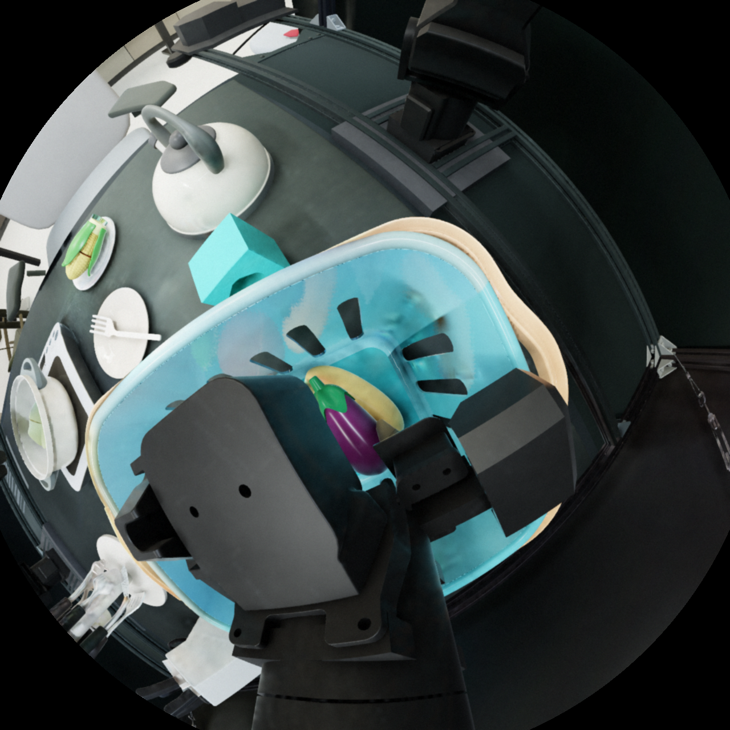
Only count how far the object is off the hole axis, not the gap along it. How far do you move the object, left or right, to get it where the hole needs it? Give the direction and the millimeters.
8 mm left
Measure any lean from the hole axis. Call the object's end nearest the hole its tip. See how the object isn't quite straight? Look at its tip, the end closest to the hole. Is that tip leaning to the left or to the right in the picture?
Left
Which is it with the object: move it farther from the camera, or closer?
Move it closer to the camera, 16 mm.
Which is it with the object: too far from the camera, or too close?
Too far from the camera, 16 mm.
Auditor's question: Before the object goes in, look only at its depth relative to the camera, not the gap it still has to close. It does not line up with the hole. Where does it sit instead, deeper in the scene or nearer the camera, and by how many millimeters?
Deeper in the scene, 16 mm
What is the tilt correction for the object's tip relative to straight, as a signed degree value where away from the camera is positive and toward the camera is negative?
+17°
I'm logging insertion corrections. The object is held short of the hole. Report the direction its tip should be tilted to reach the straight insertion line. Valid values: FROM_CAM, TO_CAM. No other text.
FROM_CAM
